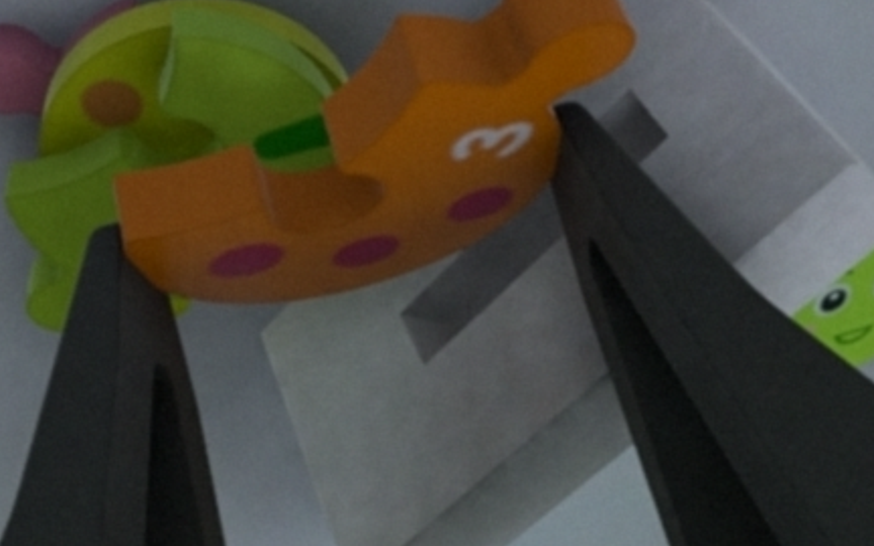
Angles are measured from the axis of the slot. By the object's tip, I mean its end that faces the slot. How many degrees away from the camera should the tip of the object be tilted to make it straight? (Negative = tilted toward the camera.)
-6°
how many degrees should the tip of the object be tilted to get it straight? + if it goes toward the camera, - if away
+6°
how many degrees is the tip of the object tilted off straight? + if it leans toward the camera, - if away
-6°
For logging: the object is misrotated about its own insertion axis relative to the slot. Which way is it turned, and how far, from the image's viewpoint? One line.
clockwise 14 degrees
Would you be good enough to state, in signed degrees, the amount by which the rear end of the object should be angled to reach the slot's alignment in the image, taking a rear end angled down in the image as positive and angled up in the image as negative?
-3°
